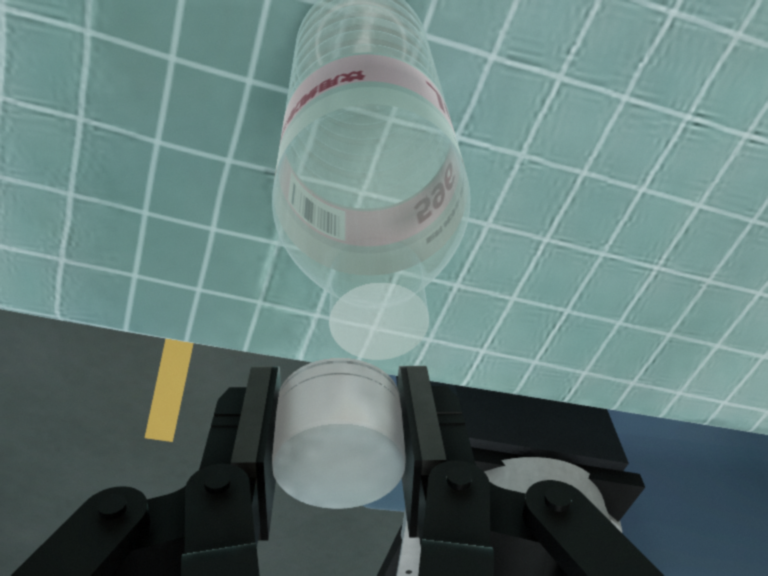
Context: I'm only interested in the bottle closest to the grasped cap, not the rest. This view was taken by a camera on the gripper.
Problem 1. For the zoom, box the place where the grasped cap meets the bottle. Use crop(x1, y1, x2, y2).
crop(190, 280, 470, 560)
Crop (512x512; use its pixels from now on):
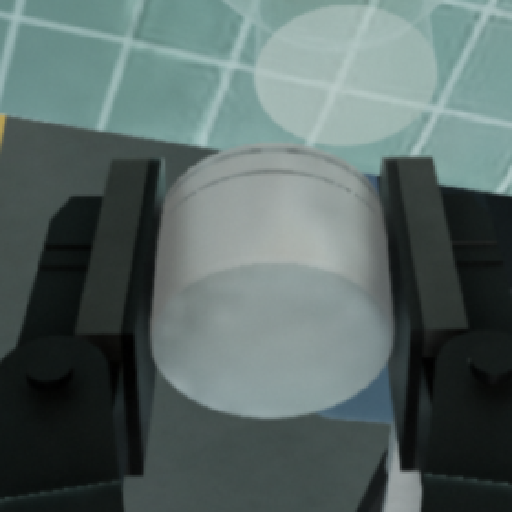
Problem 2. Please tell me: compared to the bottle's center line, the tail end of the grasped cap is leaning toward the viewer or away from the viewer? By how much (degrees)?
0.2 degrees away
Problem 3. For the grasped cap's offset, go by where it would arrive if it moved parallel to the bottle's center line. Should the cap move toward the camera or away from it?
toward
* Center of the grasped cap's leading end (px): (272, 224)
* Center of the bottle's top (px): (346, 78)
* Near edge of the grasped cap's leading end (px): (268, 141)
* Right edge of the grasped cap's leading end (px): (384, 220)
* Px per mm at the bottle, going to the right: 7.0
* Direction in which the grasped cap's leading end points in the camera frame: [-0.05, -0.60, 0.80]
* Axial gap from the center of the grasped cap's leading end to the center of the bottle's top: 17 mm
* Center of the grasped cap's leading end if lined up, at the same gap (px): (351, 158)
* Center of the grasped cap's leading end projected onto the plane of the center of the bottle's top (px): (273, 142)
